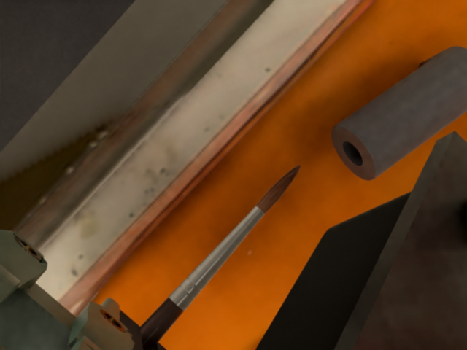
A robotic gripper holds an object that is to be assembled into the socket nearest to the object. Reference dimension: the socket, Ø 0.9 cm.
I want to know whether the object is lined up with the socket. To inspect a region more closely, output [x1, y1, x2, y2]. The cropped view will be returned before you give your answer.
[170, 40, 410, 280]
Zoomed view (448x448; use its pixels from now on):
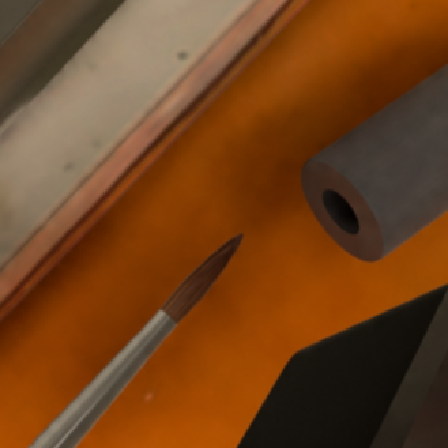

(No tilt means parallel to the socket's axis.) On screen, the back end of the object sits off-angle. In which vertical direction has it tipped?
Down

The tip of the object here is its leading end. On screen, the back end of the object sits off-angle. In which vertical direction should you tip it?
Up

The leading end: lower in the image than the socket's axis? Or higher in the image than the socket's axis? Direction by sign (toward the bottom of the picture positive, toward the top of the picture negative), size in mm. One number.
-6

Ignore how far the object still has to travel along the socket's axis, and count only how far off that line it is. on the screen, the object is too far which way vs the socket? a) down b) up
b

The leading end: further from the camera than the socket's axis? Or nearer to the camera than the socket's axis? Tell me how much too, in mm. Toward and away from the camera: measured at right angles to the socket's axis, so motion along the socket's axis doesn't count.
0 mm

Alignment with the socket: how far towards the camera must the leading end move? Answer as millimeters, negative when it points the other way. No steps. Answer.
0
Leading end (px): (242, 234)
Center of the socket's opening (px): (340, 212)
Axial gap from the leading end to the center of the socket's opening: 16 mm
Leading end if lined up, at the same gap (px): (265, 265)
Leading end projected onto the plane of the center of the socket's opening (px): (317, 181)
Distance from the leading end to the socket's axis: 6 mm
